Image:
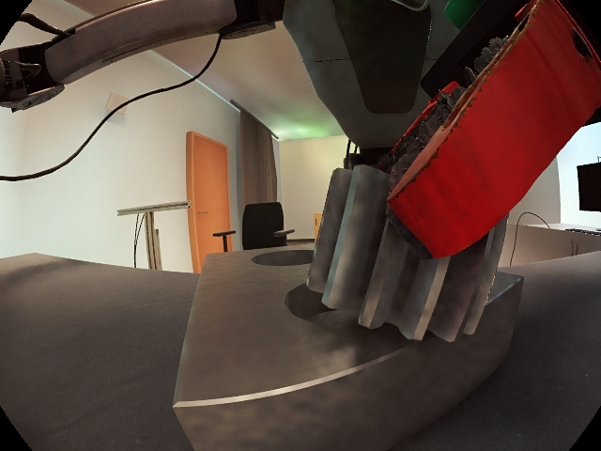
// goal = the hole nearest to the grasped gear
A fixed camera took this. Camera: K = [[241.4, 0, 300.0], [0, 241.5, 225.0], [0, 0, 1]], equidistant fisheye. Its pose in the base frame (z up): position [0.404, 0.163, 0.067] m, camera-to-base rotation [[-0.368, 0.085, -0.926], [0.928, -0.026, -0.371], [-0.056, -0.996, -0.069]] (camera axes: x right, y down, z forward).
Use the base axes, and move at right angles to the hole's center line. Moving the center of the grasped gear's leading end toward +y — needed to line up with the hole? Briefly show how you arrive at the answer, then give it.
Move to the right ≈ -9.7 mm, along [-0.08, 1.00, 0.00]
Move further from the camera ≈ 19.2 mm, along [-1.00, -0.08, 0.00]
y: -9.7 × 1.0 + 19.2 × -0.08 = -11.2 mm
Final answer: No
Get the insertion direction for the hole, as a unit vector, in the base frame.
[0.00, 0.00, -1.00]
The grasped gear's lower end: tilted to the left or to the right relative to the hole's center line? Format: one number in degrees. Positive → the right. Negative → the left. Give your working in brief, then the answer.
Lower end at (392,299)
10 mm back along its center line: (404,258)
If it were straight, that would be at (393,258)
The difference has a component of 11.3 px to the right
At about 4.24 px/mm, that's 11.3 / 4.24 = 2.7 mm
Its top leans asin(2.7 / 10) = 16° that way, so its lower end points to the left
Final answer: -16
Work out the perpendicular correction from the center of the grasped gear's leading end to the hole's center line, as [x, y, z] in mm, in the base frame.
[-18.3, -11.3, 0.0]
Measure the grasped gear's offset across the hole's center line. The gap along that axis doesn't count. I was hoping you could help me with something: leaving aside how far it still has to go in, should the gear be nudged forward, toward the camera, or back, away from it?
back
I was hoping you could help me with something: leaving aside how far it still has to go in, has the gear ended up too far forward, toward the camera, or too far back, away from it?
forward
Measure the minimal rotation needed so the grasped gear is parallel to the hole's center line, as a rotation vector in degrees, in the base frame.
[15, 6, 0]
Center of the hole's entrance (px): (357,294)
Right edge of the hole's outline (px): (429,293)
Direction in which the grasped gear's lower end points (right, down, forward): [-0.22, 0.97, 0.07]
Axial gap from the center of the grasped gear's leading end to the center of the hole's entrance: 6.1 mm
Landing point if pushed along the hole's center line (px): (391,321)
